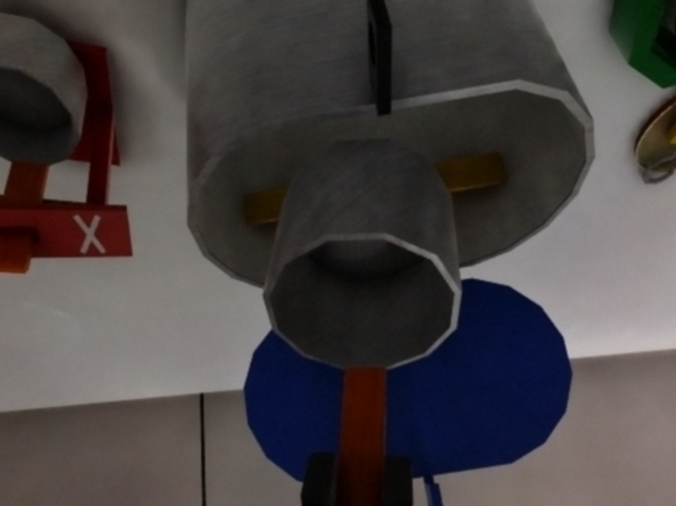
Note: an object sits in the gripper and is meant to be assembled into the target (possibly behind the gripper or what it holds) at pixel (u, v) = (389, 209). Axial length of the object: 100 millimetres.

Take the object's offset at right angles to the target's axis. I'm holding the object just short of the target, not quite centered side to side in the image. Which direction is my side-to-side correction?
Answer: Rightward.

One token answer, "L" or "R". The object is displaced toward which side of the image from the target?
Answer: L

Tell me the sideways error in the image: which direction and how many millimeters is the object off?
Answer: Left, 8.7 mm

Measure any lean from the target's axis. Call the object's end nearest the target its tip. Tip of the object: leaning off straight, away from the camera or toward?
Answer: Away

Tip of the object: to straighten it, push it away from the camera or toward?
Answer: Toward

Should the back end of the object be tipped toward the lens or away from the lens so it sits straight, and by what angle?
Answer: Away from the lens, 13°

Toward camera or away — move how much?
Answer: 10.3 mm away from the camera.

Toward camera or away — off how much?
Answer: 10.3 mm toward the camera.

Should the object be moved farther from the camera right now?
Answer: Yes

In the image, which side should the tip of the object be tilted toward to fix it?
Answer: Left

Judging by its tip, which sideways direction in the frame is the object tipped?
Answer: Right

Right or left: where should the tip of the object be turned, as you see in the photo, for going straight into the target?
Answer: left
